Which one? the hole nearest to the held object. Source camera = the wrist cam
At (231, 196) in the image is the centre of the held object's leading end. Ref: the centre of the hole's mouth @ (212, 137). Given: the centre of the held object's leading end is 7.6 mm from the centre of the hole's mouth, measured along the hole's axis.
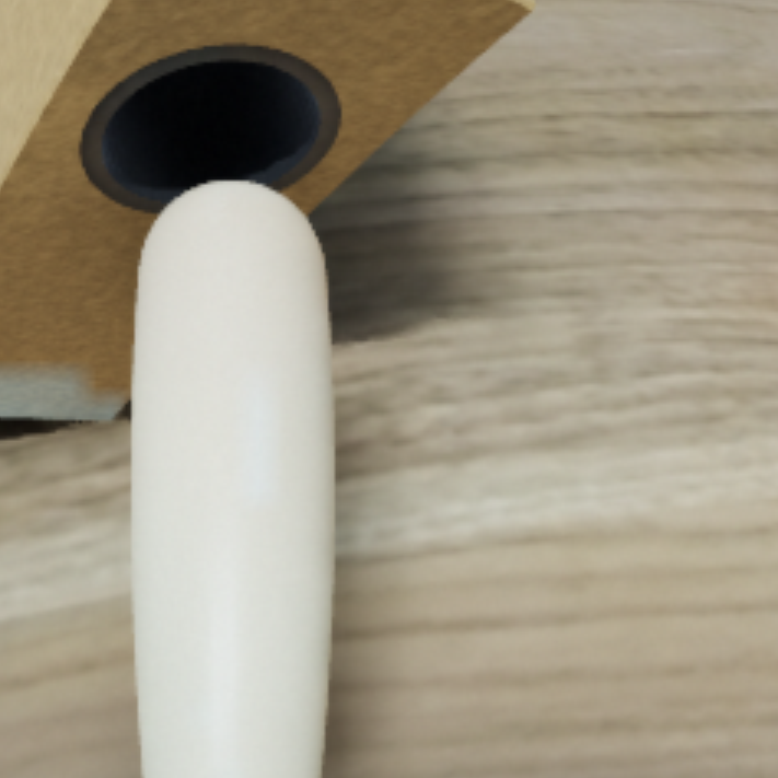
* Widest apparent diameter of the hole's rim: 222 px
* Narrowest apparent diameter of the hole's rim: 138 px
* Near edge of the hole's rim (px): (190, 65)
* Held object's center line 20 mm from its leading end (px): (232, 390)
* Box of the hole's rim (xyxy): [102, 60, 320, 204]
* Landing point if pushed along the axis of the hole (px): (214, 138)
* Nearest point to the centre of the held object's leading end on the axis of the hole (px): (228, 194)
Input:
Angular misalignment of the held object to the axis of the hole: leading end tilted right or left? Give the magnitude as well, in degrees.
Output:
12° right
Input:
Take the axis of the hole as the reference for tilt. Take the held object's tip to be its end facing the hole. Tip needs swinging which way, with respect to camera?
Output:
Away from the camera.
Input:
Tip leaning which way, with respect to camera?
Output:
Toward the camera.
